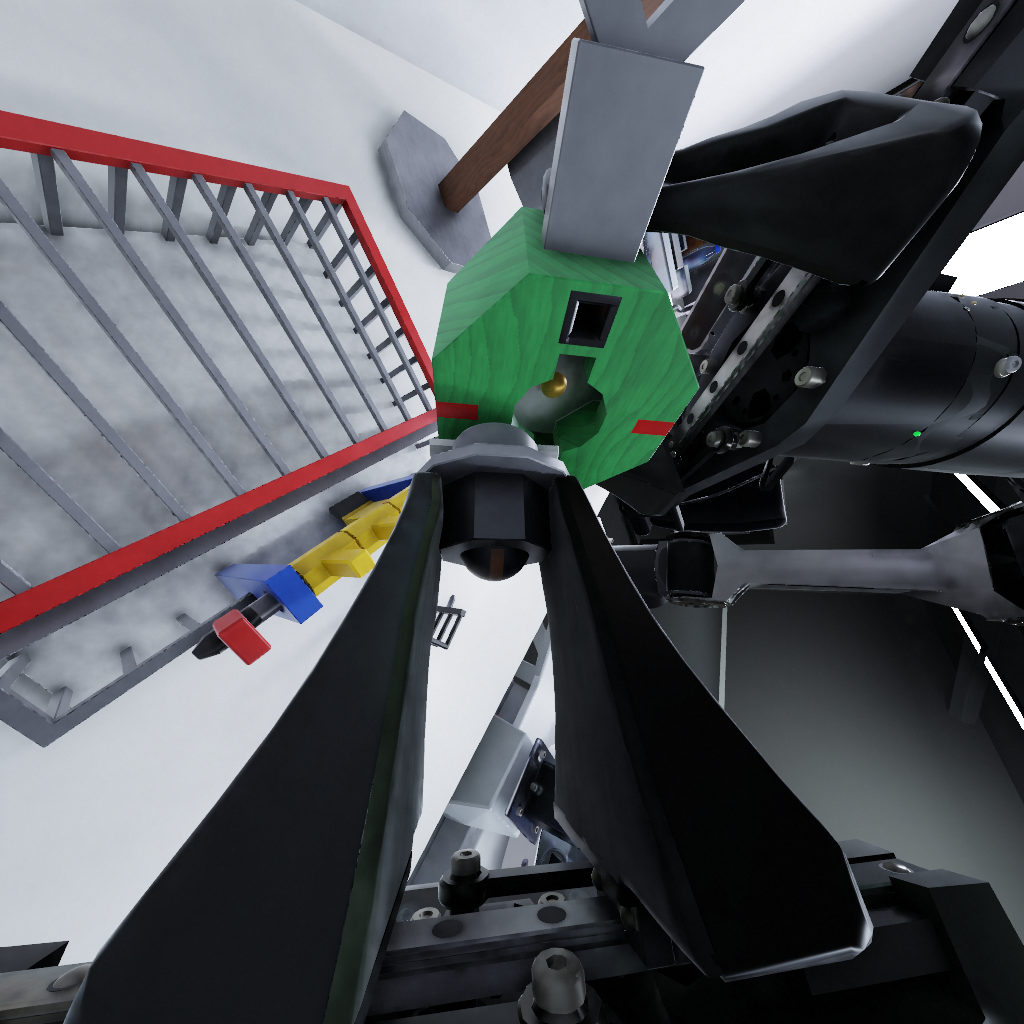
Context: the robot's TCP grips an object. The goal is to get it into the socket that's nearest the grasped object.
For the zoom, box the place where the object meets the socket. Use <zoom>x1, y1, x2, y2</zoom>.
<zoom>350, 270, 740, 660</zoom>
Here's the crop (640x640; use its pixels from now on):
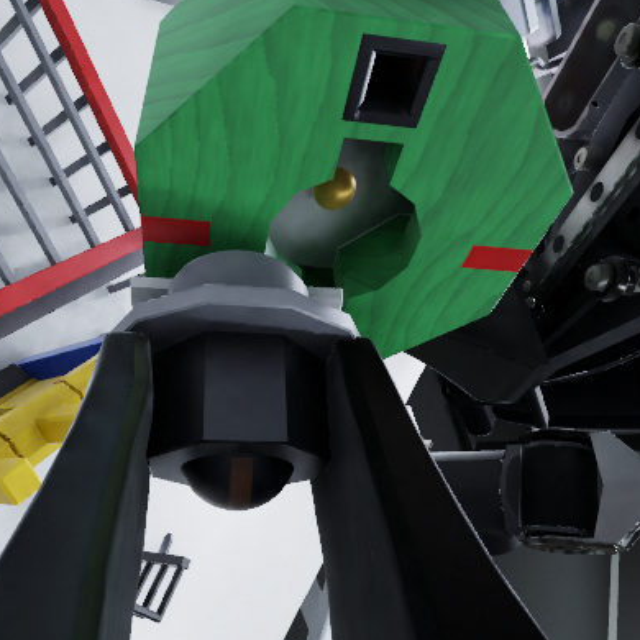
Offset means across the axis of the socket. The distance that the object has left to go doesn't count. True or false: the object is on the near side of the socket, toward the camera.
False
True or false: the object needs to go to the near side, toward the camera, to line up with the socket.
True
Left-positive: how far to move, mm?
-18 mm
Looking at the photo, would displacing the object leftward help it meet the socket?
No
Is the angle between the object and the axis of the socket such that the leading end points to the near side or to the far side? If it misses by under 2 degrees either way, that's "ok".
Near side
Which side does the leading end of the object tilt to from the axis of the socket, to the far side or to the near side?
Near side
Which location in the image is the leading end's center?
(237, 288)
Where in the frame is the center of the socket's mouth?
(342, 244)
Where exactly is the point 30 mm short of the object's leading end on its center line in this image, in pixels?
(237, 456)
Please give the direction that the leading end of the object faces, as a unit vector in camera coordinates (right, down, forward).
[-0.02, -0.92, 0.39]
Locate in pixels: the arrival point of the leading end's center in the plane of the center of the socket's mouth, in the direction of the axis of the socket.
(237, 273)
